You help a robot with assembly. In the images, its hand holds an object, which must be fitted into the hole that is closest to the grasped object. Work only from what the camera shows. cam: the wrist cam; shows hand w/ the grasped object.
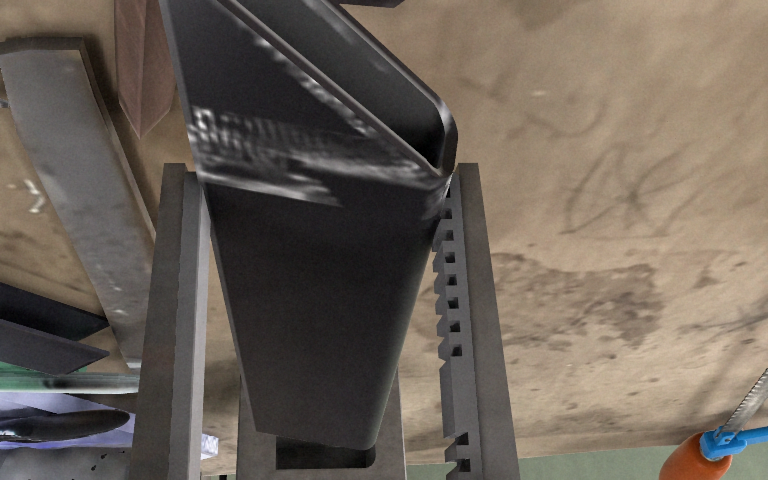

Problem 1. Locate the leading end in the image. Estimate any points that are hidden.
(318, 419)

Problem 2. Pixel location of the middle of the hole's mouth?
(326, 448)

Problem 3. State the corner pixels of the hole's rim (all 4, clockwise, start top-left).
(276, 429), (374, 429), (376, 467), (275, 469)

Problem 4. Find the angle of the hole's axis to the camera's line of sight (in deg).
16 deg

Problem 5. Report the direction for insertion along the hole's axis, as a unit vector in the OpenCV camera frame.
[-0.16, 0.51, 0.84]

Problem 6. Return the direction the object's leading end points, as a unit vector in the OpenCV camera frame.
[-0.09, 0.51, 0.86]

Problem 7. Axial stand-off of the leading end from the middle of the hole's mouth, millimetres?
71 mm

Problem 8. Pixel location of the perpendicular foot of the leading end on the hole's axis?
(345, 394)

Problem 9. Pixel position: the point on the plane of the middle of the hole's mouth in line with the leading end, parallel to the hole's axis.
(303, 470)

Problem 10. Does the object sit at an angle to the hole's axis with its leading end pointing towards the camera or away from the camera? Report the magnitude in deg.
Away, 2 deg

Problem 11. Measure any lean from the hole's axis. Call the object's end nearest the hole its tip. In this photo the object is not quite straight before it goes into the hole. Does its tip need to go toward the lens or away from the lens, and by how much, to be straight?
Toward the lens, 2°

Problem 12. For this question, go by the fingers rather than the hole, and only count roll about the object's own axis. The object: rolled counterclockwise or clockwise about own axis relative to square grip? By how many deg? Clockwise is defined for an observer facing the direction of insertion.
Clockwise, 12 deg

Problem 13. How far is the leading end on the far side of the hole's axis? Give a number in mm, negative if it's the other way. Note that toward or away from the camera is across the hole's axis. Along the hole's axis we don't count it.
-12

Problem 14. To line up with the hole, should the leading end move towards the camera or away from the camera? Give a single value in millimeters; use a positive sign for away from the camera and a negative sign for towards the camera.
12

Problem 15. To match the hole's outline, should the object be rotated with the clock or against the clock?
against

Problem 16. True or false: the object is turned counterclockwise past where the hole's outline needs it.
False
